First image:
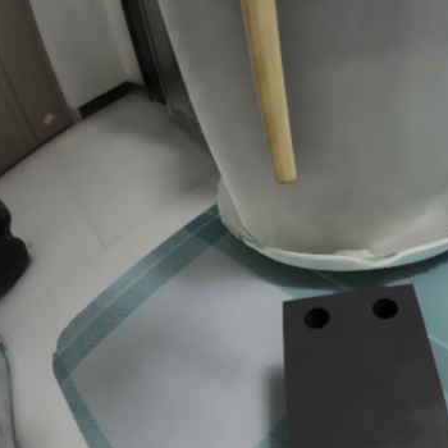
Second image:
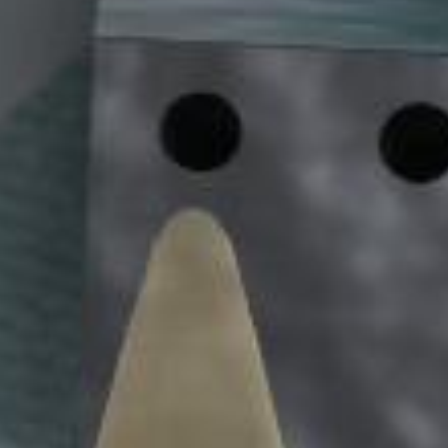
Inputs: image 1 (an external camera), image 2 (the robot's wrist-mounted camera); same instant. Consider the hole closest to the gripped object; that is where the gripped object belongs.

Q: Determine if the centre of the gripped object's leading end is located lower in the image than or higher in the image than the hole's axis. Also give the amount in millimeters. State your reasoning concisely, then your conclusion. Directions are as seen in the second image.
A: Leading end at [192, 235], hole at [200, 131]
Gap along the axis ≈ 33.6 mm
Pushed straight in, it lands at [198, 110]
Its miss has a component of 21.7 px up in the image
Scale that way ≈ 14.12 px/mm
Offset = 21.7 / 14.12 = 1.5 mm
Answer: 1.5 mm higher
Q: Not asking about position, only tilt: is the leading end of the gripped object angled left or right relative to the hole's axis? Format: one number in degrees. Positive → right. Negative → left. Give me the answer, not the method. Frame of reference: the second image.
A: 0
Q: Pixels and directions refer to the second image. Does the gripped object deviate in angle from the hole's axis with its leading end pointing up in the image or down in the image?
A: down
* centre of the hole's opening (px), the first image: [316, 318]
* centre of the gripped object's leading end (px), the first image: [286, 183]
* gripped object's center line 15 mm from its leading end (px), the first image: [270, 90]
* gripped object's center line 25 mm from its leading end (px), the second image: [192, 253]
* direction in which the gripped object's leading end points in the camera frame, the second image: [0.07, -0.06, 1.00]
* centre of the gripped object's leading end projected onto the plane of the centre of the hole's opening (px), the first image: [315, 312]
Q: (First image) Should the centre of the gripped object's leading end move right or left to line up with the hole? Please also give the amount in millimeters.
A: 0.1 mm right
